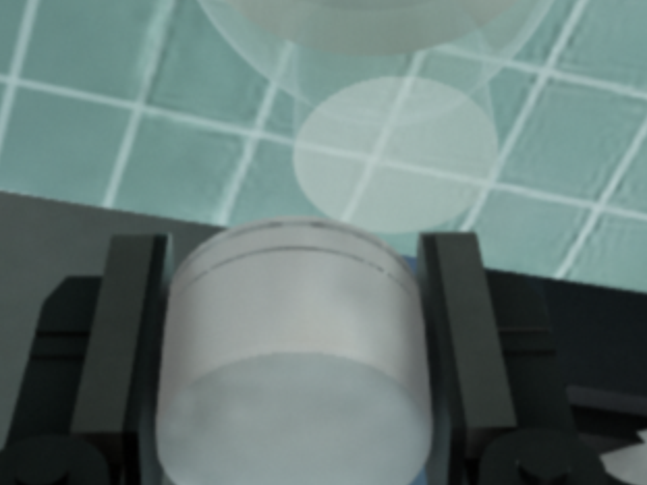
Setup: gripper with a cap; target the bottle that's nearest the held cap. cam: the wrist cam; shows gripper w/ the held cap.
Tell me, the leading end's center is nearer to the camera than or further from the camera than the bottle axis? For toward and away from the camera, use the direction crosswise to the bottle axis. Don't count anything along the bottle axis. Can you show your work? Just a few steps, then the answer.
Leading end at (294, 308), bottle at (396, 158)
Gap along the axis ≈ 16.7 mm
Pushed straight on, it lands at (295, 214)
Its miss has a component of 53.0 px further from the camera
Scale that way ≈ 5.87 px/mm
Offset = 53.0 / 5.87 = 9.0 mm
So: Further

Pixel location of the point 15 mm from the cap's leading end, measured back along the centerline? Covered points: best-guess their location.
(294, 404)

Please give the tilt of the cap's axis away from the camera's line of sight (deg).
46°

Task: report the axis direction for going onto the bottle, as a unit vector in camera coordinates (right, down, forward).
[-0.05, -0.60, 0.80]

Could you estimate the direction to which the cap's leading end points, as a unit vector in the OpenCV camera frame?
[-0.05, -0.60, 0.80]

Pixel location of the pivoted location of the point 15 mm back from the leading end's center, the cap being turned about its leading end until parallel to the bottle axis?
(294, 404)

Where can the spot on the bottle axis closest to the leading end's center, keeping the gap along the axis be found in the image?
(403, 249)
